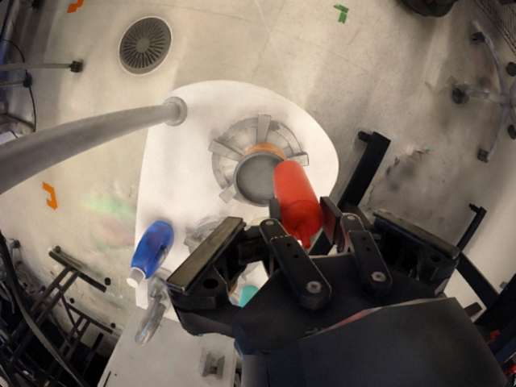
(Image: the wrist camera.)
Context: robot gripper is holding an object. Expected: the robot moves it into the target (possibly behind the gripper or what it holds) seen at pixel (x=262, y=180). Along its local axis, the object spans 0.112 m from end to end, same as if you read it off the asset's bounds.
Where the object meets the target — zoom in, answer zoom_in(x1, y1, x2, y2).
zoom_in(190, 80, 390, 280)
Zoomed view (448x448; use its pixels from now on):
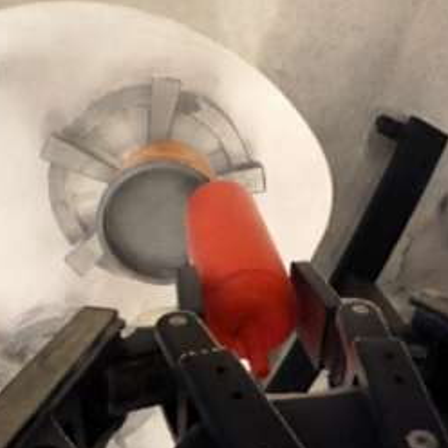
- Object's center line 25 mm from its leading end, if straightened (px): [226, 231]

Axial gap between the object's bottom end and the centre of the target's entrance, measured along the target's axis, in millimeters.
Hard to tell from this far: about 0 to 12 mm. A closer look would settle it.
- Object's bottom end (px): [221, 212]
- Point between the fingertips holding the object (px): [241, 288]
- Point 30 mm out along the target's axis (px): [161, 249]
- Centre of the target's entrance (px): [162, 225]
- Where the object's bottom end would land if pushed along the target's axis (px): [219, 208]

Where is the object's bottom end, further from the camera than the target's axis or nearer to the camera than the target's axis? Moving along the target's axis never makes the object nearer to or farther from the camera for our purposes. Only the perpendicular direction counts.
Nearer

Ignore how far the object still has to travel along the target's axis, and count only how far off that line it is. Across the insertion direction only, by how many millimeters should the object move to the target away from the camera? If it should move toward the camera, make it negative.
+5.4 mm

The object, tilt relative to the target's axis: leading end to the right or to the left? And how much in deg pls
0 degrees
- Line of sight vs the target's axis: 20 degrees
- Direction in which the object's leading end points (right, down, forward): [0.02, -0.48, 0.88]
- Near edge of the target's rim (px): [154, 168]

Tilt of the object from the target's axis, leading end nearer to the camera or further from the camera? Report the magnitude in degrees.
5 degrees nearer

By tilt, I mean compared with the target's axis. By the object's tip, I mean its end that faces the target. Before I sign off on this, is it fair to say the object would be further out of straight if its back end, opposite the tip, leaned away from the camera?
Yes
